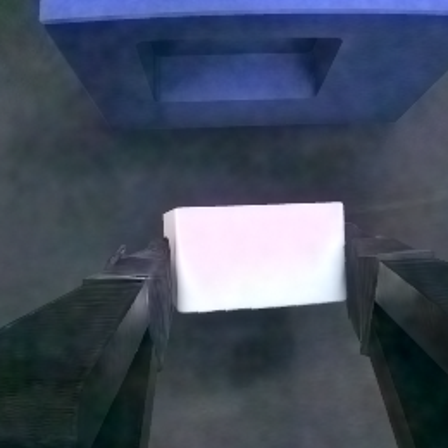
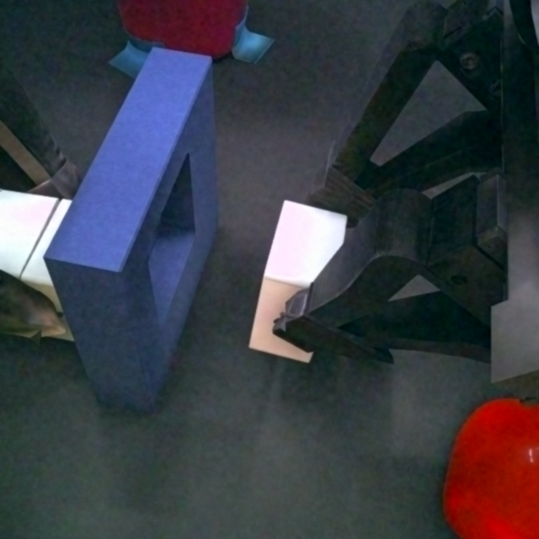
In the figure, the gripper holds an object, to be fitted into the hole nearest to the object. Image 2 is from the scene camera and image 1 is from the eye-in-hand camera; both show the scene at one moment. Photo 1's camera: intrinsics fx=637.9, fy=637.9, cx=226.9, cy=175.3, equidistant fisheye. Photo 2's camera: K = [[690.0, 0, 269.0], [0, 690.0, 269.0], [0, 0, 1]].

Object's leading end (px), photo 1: (245, 208)
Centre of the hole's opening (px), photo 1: (237, 73)
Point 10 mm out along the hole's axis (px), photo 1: (239, 114)
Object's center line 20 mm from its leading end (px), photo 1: (249, 293)
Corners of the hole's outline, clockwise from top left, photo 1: (134, 41), (345, 36), (315, 98), (155, 103)
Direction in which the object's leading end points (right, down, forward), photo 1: [-0.04, -1.00, 0.09]
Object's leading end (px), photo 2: (266, 273)
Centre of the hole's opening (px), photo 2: (174, 242)
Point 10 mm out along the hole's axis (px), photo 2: (204, 247)
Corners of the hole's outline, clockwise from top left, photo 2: (188, 147), (195, 235), (160, 332), (146, 251)
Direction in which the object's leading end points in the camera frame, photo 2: [-0.97, -0.24, 0.02]
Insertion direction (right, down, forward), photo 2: [-0.98, -0.19, 0.10]
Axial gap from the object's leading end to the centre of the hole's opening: 30.5 mm
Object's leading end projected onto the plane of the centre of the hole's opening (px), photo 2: (177, 256)
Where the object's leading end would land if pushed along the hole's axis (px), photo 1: (240, 84)
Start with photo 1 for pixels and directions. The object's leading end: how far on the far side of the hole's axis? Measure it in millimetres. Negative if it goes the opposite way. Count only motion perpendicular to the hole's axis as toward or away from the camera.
8.6
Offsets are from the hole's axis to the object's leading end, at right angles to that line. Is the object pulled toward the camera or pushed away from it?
pushed
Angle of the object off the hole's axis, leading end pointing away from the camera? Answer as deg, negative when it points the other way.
-5
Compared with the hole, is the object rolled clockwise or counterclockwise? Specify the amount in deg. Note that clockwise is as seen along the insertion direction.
Clockwise, 8°
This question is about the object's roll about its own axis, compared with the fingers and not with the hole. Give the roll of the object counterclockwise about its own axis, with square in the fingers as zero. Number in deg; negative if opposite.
-9
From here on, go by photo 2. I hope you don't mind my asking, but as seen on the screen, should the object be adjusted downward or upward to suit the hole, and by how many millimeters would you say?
Upward, 4.3 mm
